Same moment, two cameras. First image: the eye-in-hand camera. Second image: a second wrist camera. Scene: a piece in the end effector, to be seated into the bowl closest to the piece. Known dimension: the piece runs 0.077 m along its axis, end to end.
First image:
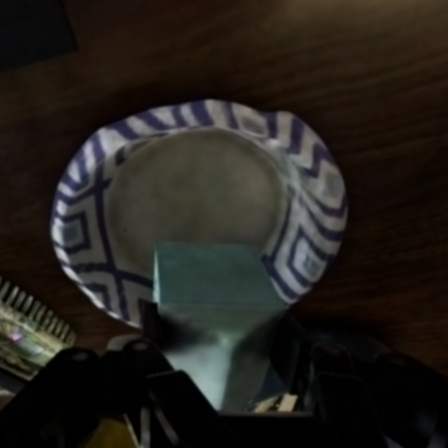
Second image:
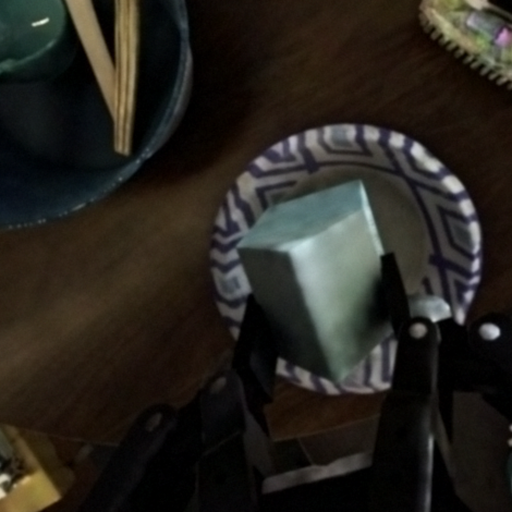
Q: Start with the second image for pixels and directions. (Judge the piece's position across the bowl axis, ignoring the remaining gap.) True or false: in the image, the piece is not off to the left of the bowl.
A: False
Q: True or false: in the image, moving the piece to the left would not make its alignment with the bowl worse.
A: False
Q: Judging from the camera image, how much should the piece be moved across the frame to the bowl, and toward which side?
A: 10 mm toward the right
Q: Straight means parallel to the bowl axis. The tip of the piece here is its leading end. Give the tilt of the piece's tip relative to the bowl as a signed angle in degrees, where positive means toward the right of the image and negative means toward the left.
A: +1.9°
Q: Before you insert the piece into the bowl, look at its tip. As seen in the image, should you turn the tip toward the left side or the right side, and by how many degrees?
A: The left side, 1.9 degrees
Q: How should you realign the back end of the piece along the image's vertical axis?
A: Tilt it up
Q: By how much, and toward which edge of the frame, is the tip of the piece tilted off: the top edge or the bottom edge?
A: 10.1° toward the top edge
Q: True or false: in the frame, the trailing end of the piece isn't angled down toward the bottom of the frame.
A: False
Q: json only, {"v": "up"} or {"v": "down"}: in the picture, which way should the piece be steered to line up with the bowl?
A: {"v": "down"}
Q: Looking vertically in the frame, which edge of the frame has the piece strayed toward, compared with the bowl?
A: The top edge
